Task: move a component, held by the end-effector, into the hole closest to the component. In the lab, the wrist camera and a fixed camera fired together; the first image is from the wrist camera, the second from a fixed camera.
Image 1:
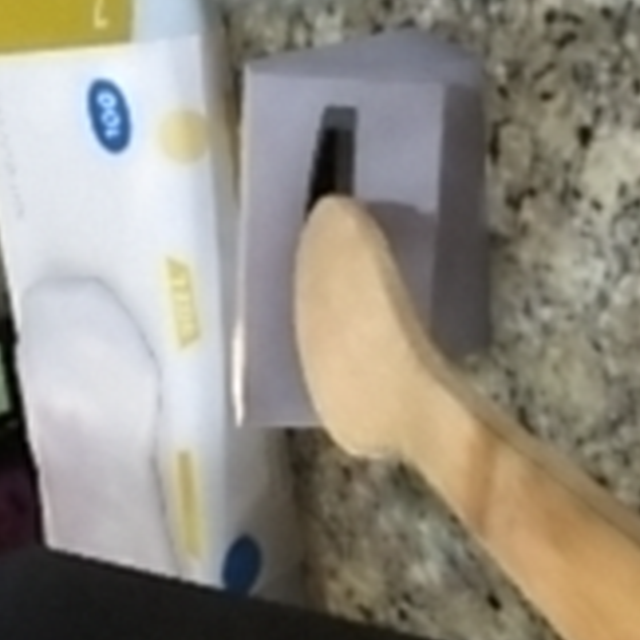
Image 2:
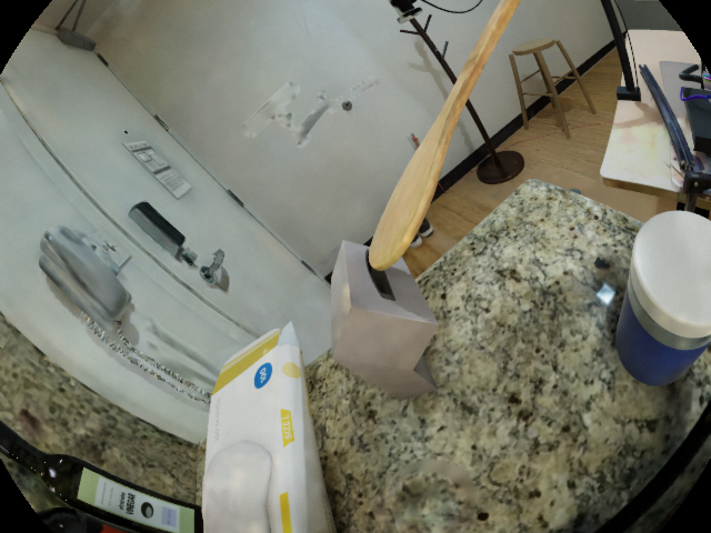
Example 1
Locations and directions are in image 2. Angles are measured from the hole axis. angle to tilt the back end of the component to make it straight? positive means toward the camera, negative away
+2°

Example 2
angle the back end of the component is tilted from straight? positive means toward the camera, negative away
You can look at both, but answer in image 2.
-2°

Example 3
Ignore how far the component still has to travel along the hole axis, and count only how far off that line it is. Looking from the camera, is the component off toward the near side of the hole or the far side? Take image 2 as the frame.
Near side

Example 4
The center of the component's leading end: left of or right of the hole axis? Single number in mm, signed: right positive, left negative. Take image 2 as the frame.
-4.3

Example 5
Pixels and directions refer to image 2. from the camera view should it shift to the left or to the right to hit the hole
to the right

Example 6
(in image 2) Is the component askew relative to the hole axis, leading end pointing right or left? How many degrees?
left, 9°

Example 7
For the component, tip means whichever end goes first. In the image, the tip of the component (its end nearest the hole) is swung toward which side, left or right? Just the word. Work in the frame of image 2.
left
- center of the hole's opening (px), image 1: (327, 242)
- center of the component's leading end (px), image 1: (302, 283)
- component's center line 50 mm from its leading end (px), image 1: (353, 333)
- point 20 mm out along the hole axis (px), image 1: (335, 257)
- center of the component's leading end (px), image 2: (371, 264)
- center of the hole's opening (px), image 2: (376, 270)
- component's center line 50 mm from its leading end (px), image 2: (408, 197)
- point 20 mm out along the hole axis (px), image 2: (385, 244)
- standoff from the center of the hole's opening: 8.0 mm
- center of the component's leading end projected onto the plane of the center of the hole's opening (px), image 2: (368, 274)
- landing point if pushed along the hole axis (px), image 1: (299, 277)

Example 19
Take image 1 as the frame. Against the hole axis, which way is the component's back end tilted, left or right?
right

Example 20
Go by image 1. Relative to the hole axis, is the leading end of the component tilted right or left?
left

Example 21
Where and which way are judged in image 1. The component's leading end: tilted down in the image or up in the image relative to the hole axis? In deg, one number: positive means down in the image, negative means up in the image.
-1

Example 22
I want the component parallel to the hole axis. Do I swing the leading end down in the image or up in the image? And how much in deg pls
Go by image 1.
down, 1°

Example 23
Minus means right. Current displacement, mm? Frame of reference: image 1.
8.0 mm

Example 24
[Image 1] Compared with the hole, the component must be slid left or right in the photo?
Right
